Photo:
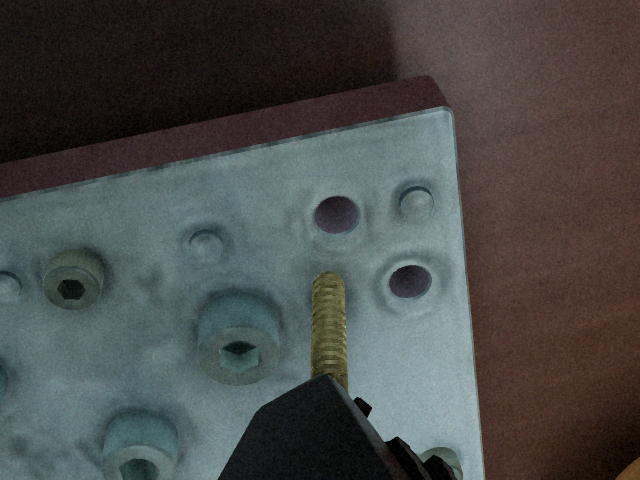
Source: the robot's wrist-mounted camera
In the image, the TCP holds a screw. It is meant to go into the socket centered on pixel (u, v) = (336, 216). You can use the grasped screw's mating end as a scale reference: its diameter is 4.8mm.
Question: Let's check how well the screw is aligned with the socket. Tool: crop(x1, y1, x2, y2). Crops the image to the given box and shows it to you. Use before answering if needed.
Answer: crop(240, 120, 480, 360)
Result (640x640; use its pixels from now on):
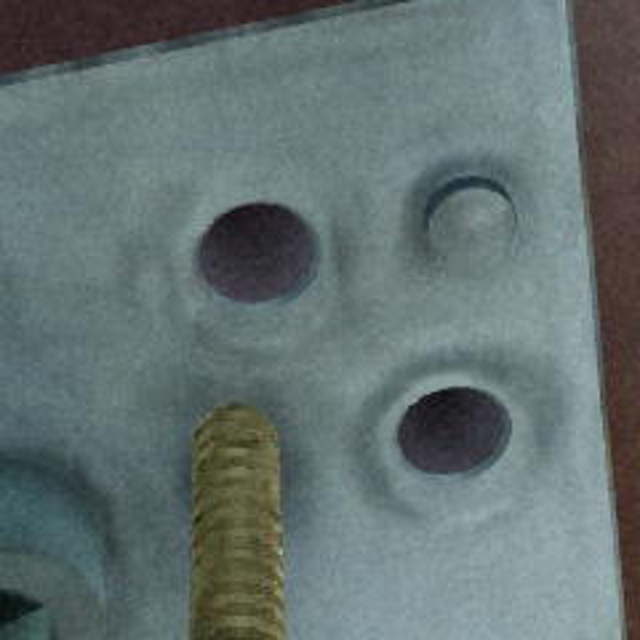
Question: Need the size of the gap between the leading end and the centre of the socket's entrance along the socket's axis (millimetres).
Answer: 3.6
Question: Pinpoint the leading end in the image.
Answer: (236, 426)
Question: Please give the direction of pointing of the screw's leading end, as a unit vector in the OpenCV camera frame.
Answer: [0.00, -0.59, 0.81]
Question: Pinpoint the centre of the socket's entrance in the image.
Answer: (257, 257)
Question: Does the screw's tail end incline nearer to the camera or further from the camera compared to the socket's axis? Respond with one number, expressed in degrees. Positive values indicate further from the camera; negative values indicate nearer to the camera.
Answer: 1.2
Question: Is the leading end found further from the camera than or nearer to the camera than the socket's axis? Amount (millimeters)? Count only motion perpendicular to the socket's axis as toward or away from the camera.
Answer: 8.5 mm further
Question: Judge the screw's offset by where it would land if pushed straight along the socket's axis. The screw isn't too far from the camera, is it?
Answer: Yes, it is.
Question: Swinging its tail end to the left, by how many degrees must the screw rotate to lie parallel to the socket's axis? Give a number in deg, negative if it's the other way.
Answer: -6.2
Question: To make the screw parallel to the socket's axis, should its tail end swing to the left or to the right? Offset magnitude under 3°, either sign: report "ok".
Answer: right
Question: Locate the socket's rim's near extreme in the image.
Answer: (247, 207)
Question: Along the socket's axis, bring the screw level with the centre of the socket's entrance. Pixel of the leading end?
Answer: (229, 389)
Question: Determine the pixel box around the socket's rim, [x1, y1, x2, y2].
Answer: [198, 207, 314, 306]
